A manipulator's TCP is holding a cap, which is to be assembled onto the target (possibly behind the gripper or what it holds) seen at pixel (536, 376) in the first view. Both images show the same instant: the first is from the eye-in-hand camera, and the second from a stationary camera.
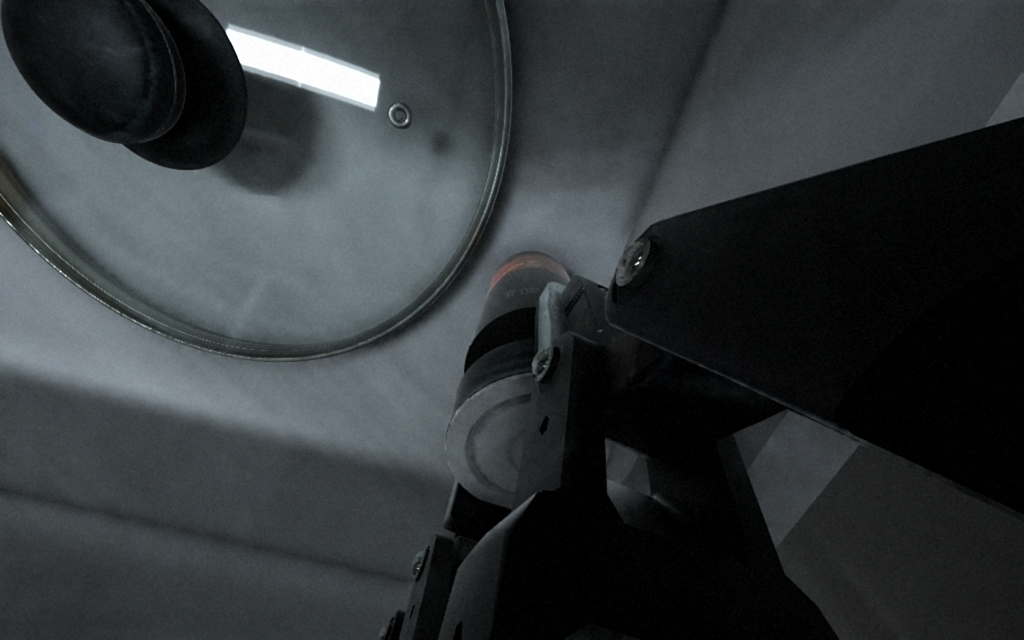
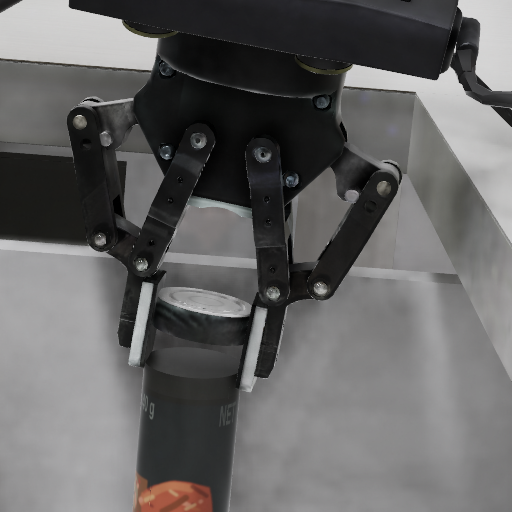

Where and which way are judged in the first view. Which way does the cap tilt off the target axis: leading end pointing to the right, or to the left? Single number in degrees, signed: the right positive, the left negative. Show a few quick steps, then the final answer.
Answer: Leading end at (537, 410)
10 mm back along its center line: (541, 442)
If it were straight, that would be at (539, 438)
The difference has a component of 0.9 px to the right
At about 4.68 px/mm, that's 0.9 / 4.68 = 0.2 mm
Its rear end leans asin(0.2 / 10) = 1° that way, so its leading end points to the left
Answer: -1
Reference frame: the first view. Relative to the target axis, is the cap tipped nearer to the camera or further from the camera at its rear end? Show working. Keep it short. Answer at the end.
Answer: If it were straight, the cap would be seen about 35° from end-on
It's seen about 42° from end-on
Its rear end leans 42 - 35 = 7° further from the camera, so its leading end points nearer to the camera
Answer: Further
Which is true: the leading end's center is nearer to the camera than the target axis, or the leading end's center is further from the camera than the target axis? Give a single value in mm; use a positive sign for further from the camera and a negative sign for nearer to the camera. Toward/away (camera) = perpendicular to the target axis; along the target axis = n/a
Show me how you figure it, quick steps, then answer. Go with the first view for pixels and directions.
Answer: The first view: leading end at (537, 410), target at (536, 376)
The second view: leading end at (200, 331), target at (193, 362)
Let g be the gap along the axis, d the offset away from the first view's camera, and s the offset to the right in the first view
s ≈ -0.4 mm
In the first view it looks 8.1 mm out along the axis: 0.49 g + 0.87 d = 8.1
In the second view it looks 12.8 mm out along the axis: 0.95 g + 0.12 d + 0.28 s = 12.8
Solving: g = 13.4 mm, d = 1.8 mm
Answer: 1.8
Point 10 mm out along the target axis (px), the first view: (538, 396)
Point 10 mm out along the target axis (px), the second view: (195, 339)
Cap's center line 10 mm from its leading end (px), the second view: (205, 307)
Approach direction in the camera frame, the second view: [-0.09, 0.96, 0.26]
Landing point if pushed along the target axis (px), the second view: (197, 362)
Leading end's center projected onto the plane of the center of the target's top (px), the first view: (535, 381)
